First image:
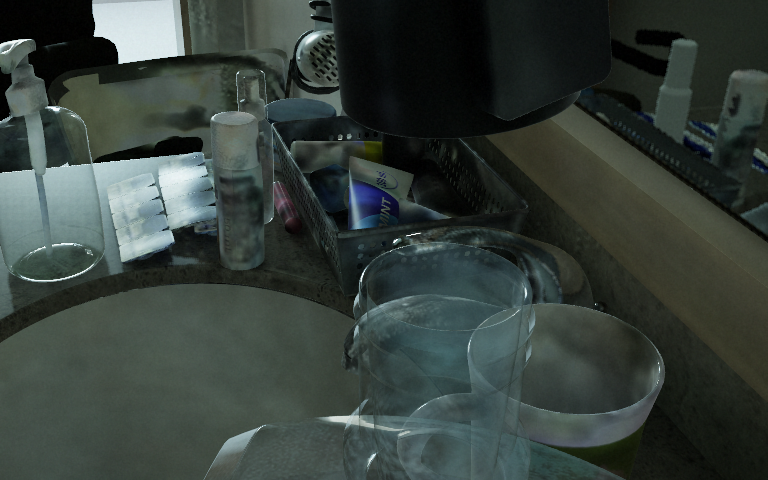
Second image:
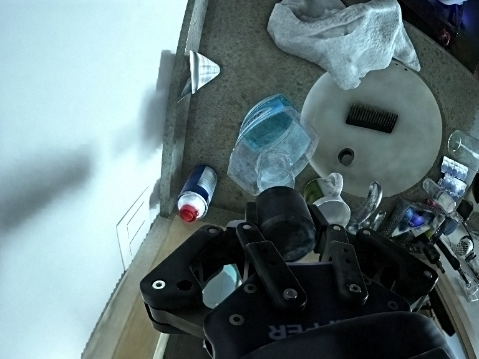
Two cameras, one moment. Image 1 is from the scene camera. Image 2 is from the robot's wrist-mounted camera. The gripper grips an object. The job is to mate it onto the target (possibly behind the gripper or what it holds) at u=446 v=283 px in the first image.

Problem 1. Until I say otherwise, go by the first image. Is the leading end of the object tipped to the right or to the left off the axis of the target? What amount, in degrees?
Right, 7°
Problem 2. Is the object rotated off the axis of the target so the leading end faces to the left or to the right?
Right
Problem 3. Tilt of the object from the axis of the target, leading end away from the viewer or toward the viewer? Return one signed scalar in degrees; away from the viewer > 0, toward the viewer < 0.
1
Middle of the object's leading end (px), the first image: (458, 94)
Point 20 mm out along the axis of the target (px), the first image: (451, 191)
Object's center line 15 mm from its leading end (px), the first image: (452, 9)
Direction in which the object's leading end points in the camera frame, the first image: [0.10, 0.87, 0.48]
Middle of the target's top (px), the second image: (276, 184)
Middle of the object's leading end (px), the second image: (279, 209)
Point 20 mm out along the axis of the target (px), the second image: (277, 196)
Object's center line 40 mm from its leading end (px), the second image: (286, 240)
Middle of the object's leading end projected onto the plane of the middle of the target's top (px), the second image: (276, 185)
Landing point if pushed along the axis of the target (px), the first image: (446, 282)
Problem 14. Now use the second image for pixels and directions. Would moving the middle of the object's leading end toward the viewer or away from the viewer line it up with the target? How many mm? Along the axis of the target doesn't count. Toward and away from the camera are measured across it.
Toward, 0.2 mm
